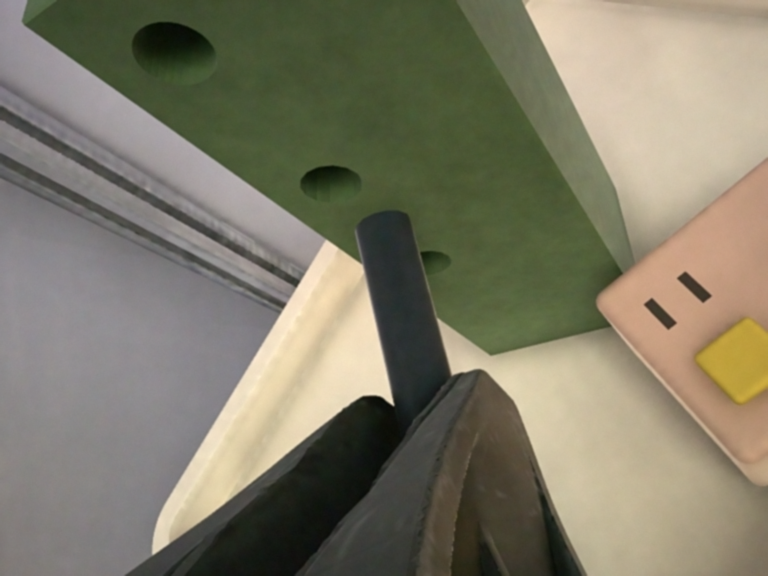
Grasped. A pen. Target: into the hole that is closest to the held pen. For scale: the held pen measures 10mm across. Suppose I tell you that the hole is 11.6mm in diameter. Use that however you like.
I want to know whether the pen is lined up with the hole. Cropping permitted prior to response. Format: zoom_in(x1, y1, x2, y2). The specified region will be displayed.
zoom_in(200, 60, 570, 430)
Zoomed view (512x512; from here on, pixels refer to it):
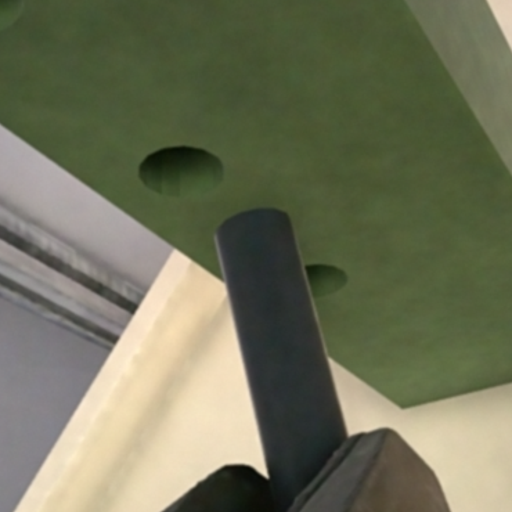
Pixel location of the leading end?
(253,229)
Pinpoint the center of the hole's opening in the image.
(181,172)
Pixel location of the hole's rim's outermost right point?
(225,171)
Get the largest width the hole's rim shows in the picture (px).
86 px
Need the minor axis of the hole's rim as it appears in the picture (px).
51 px
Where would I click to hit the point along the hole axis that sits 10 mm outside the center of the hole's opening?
(183,236)
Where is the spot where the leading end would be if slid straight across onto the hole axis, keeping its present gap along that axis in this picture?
(183,240)
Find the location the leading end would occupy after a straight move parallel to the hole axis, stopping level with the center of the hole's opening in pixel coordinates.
(248,161)
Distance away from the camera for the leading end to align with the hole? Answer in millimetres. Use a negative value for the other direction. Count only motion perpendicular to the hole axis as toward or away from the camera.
2
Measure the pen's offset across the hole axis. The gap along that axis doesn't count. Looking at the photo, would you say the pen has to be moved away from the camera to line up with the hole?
Yes
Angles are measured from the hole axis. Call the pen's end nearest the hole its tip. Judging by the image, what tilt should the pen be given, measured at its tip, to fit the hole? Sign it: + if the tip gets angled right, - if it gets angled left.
9.2°
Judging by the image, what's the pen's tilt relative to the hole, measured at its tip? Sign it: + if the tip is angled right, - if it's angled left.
-9.2°
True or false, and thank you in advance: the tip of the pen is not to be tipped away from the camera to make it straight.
False
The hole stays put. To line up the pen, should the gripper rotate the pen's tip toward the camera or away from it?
Rotate the tip 2.5° away from the camera.
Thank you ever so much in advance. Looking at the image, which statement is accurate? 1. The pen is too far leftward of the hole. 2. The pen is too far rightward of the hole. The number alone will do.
2
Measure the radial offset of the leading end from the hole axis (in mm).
9 mm
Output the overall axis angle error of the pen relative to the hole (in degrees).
9.5°
